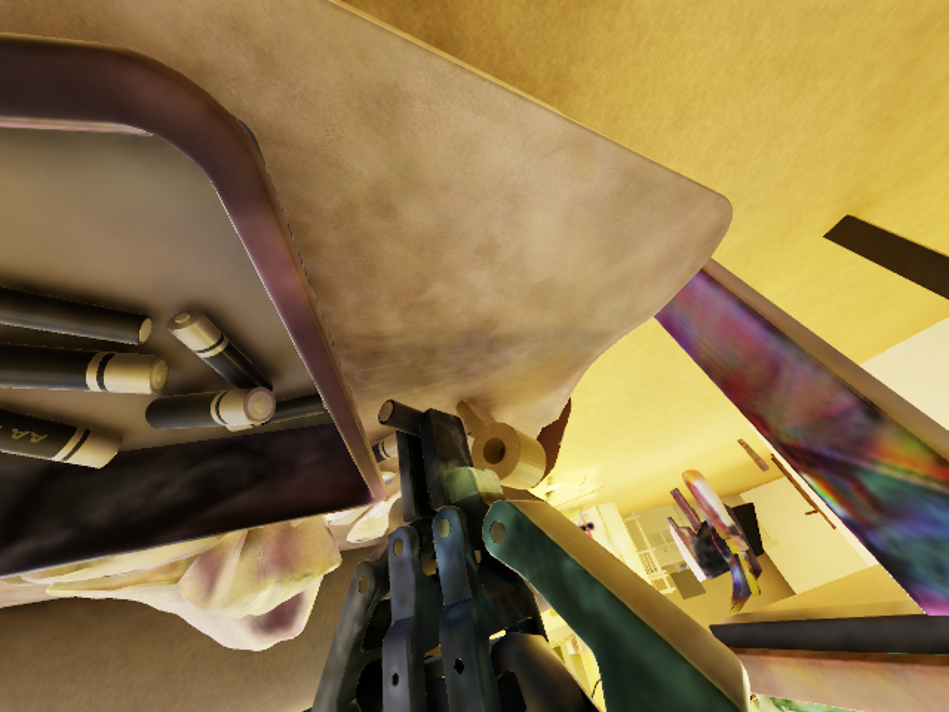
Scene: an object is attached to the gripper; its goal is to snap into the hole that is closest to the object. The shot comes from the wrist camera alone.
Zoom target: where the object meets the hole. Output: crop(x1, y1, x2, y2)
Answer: crop(420, 350, 570, 500)
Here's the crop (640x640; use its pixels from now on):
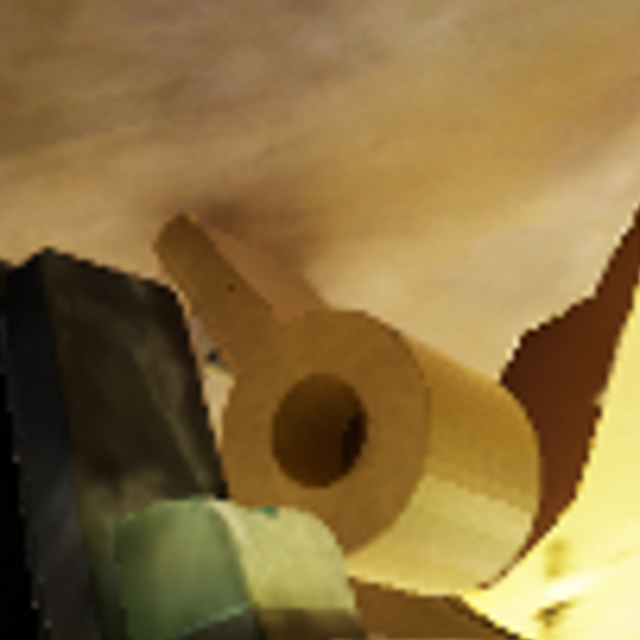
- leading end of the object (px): (179, 380)
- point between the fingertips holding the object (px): (44, 311)
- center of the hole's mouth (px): (317, 429)
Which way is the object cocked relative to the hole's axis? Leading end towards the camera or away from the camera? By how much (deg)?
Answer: Hard to tell from this view: somewhere between 27° towards and 5° away. A closer look or another angle would help.
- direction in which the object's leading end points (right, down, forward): [0.63, 0.42, 0.66]
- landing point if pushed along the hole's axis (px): (315, 431)
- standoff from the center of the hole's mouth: 28.3 mm
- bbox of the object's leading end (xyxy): [145, 334, 215, 426]
